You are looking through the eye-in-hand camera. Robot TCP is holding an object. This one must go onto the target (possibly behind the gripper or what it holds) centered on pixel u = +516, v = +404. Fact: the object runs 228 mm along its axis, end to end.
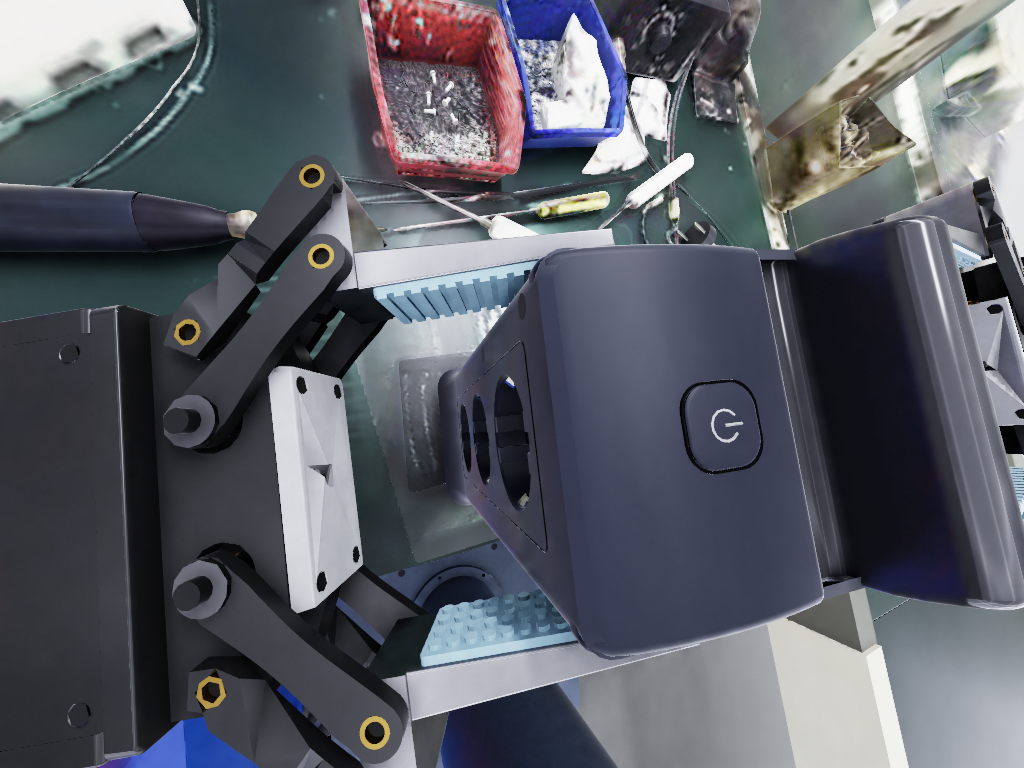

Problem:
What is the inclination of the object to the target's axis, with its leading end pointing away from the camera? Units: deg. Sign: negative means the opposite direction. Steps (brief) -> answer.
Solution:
If it were straight, the object would be seen about 20° from end-on
It's seen about 13° from end-on
Its tail end leans 20 - 13 = 7° closer to the camera, so its leading end points farther from the camera
=> 7

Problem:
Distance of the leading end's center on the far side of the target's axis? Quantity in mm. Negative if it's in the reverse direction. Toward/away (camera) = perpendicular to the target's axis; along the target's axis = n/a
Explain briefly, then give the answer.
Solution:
Leading end at x=512, y=429, target at x=516, y=404
Gap along the axis ≈ 23.2 mm
Pushed straight on, it lands at x=502, y=430
Its miss has a component of 17.5 px closer to the camera
Scale that way ≈ 1.13 px/mm
Offset = 17.5 / 1.13 = 15.5 mm
=> -15.5

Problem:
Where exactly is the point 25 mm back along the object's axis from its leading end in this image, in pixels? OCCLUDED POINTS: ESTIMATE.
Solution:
x=520, y=429
